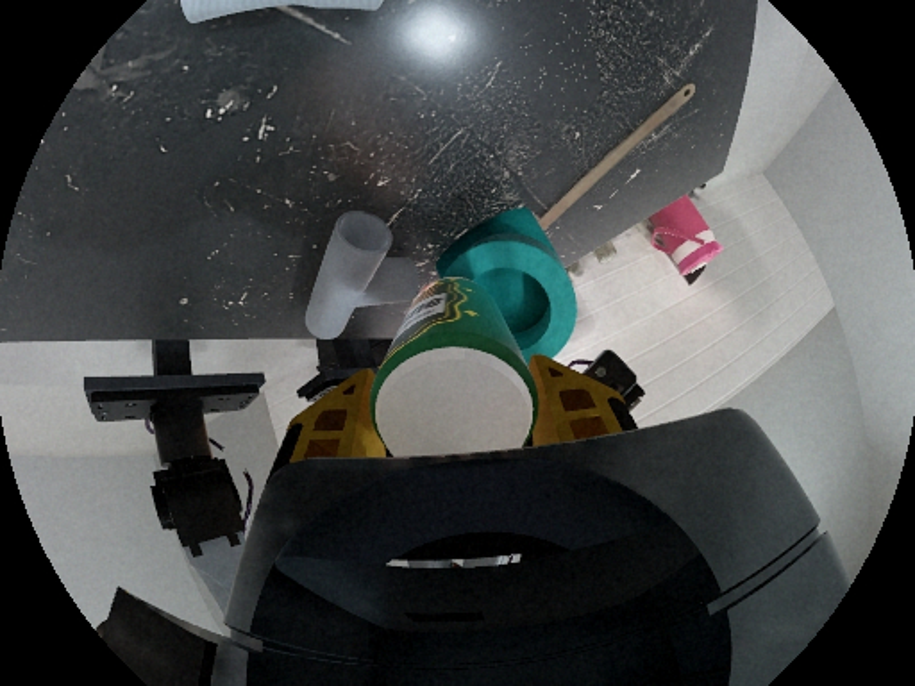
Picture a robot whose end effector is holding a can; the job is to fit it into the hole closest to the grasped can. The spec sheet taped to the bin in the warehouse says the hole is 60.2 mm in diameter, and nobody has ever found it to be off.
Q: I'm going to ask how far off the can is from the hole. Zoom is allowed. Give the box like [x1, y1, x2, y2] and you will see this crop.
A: [260, 90, 640, 470]
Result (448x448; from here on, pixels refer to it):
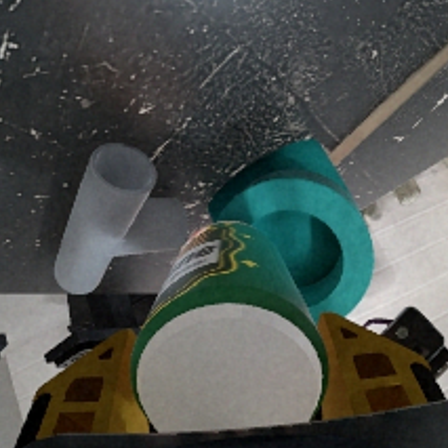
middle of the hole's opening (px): (289, 262)
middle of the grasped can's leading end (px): (229, 267)
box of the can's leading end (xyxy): [182, 220, 276, 310]
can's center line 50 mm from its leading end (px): (229, 299)
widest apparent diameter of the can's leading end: 94 px
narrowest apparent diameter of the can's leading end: 89 px
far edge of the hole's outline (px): (270, 305)
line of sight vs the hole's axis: 22°
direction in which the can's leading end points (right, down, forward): [-0.01, -0.36, 0.93]

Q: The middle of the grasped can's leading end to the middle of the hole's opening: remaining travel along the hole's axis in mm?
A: Can't tell exactly from this far: probably 0 to 21 mm. A closer look would help.
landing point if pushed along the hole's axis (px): (232, 262)
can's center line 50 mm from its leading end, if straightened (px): (203, 309)

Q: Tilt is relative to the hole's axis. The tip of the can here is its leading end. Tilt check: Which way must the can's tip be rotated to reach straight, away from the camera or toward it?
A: The tip must be rotated 10° toward the camera.

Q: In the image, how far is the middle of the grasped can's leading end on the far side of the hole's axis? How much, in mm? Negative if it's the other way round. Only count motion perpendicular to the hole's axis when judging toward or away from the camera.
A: 13.8

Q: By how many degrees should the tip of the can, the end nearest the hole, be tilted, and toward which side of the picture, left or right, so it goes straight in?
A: 10° to the right

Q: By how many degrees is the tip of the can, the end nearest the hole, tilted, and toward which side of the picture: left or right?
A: 10° to the left
